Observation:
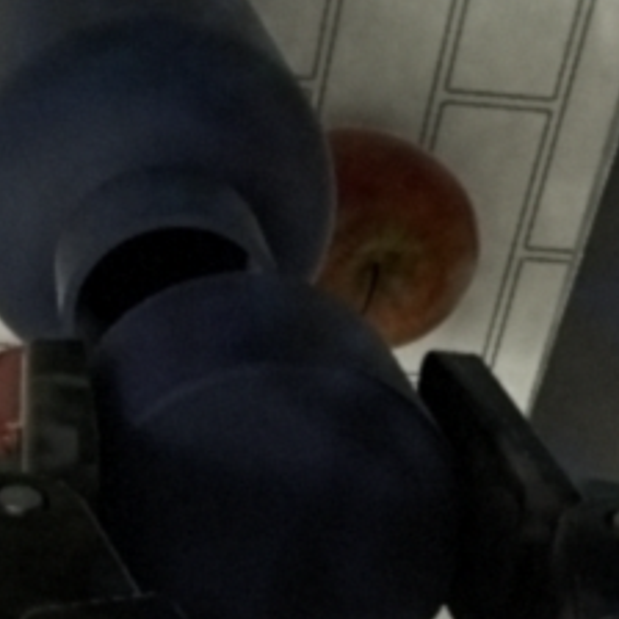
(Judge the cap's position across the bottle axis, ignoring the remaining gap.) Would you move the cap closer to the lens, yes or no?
No
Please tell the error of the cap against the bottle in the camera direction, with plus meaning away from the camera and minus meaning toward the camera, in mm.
-11.7 mm
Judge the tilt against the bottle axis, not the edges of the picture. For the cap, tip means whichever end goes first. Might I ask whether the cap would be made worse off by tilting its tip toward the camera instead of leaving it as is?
No
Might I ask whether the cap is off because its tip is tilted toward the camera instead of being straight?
No
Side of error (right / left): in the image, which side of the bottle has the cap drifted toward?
Right
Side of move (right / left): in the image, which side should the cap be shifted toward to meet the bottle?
Left
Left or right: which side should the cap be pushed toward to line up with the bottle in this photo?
left
